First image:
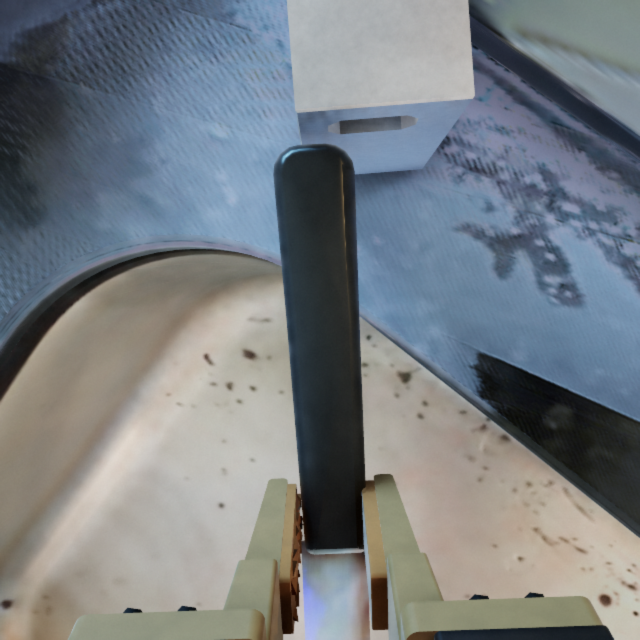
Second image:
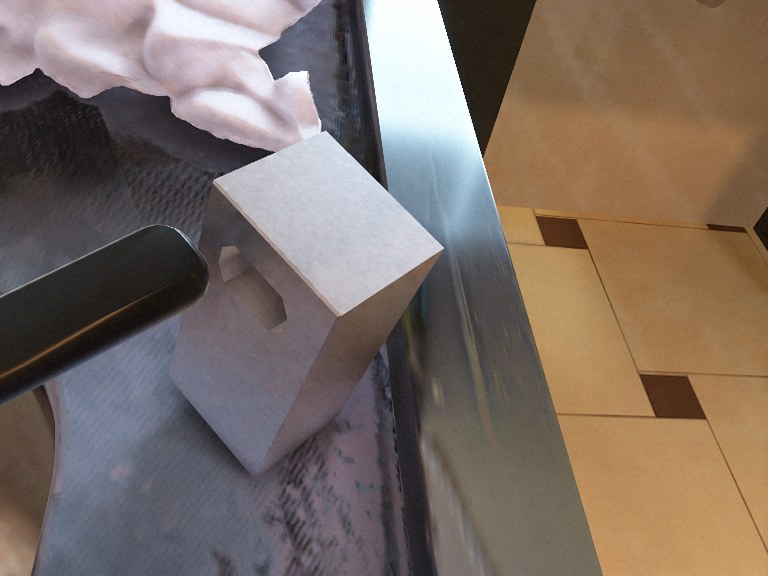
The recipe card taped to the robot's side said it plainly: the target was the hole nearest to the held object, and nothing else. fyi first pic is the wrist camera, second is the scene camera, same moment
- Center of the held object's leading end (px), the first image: [311, 146]
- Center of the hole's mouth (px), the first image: [372, 125]
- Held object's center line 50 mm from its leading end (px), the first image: [325, 372]
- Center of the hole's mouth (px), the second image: [251, 289]
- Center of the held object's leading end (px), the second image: [194, 253]
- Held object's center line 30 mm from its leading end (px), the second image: [50, 324]
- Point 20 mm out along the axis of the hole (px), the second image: [164, 339]
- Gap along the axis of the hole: 3 mm
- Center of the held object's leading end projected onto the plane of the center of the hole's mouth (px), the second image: [206, 246]
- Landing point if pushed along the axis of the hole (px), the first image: [310, 132]

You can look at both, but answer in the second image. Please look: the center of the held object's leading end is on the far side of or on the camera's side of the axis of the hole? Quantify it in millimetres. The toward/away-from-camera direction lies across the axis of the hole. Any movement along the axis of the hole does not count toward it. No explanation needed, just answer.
Far side, 7 mm

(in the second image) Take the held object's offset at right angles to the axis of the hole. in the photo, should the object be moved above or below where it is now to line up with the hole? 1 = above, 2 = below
2

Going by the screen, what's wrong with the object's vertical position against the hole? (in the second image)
It's high

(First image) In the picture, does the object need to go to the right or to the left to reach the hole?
It needs to go to the right.
